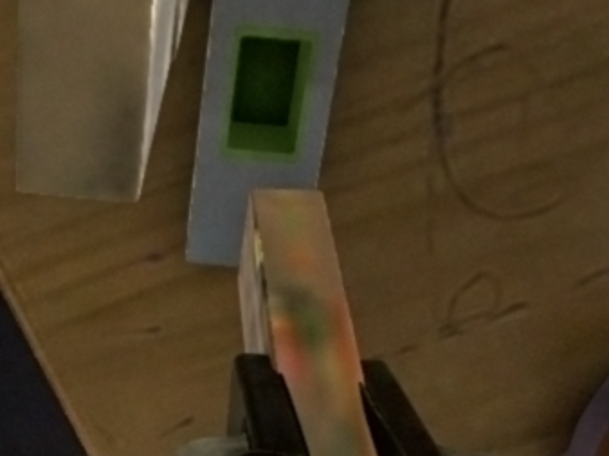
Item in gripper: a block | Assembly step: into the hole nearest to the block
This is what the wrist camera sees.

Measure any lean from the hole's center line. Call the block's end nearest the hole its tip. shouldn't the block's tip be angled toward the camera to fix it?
no

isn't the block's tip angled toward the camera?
yes

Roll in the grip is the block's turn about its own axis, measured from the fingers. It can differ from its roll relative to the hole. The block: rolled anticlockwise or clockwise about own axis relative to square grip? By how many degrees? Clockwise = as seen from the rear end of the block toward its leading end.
1.6° anticlockwise

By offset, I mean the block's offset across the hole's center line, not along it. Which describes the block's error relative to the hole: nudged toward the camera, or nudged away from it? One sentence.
It's nudged away from the camera.

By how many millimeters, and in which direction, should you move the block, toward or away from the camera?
22.3 mm toward the camera

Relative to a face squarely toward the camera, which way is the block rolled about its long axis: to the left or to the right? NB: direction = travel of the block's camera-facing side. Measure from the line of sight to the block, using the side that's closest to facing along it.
right
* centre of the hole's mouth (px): [268, 96]
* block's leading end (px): [278, 236]
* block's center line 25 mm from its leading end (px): [289, 313]
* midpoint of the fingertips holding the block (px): [301, 407]
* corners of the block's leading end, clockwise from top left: [250, 186], [322, 189], [304, 282], [237, 279]
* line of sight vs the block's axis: 37.7°
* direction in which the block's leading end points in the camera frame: [0.04, -0.70, 0.71]
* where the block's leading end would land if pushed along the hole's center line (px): [271, 188]
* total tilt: 16.1°
